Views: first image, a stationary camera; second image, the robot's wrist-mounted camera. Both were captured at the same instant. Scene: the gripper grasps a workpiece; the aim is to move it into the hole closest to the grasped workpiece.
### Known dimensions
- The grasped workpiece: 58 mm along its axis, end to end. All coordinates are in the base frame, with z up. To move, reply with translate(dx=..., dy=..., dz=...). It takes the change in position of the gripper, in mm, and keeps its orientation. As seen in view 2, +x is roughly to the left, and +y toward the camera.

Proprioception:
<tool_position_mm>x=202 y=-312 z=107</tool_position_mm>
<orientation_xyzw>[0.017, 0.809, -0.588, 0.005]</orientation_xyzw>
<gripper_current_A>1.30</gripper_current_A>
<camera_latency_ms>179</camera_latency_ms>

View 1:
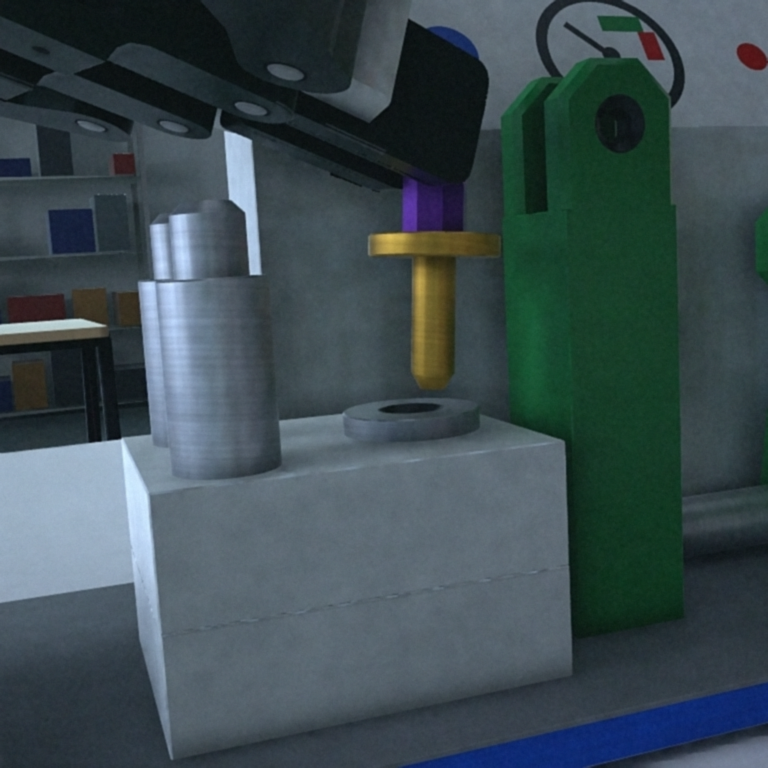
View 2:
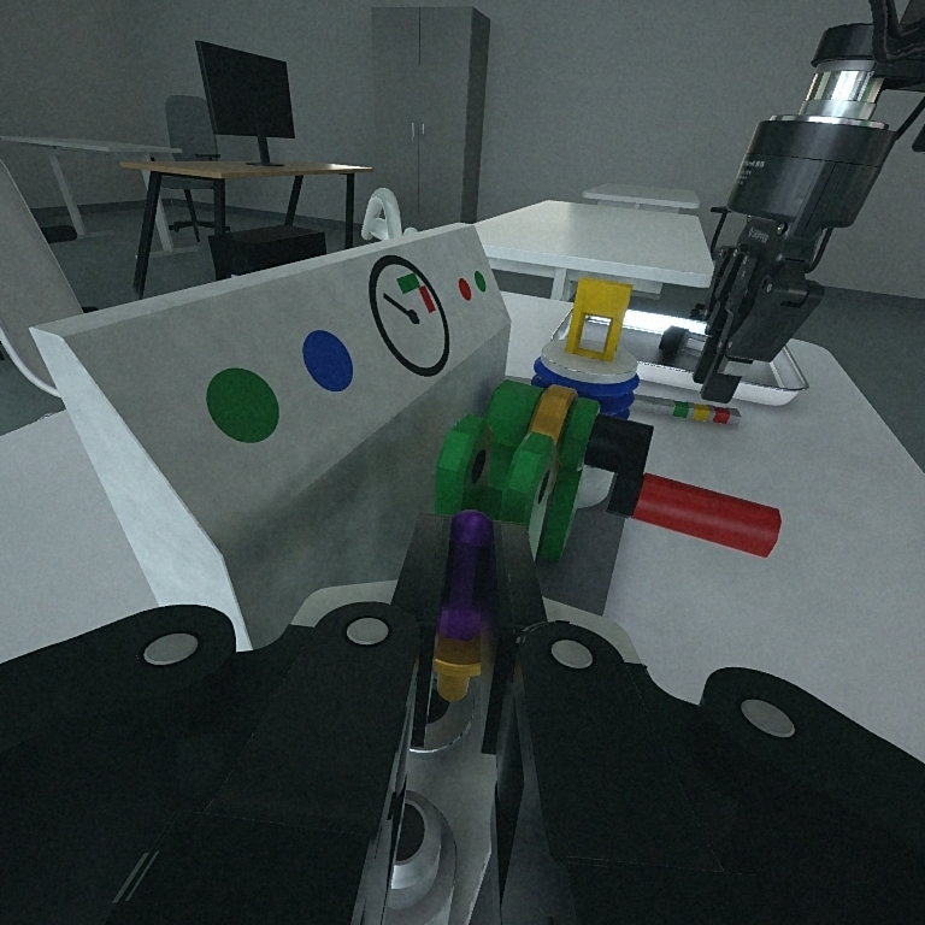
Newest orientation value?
[0.017, 0.809, -0.588, 0.005]
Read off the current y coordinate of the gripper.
-312 mm
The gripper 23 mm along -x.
translate(dx=-23, dy=0, dz=0)
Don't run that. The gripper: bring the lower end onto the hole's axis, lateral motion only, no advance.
translate(dx=7, dy=0, dz=0)
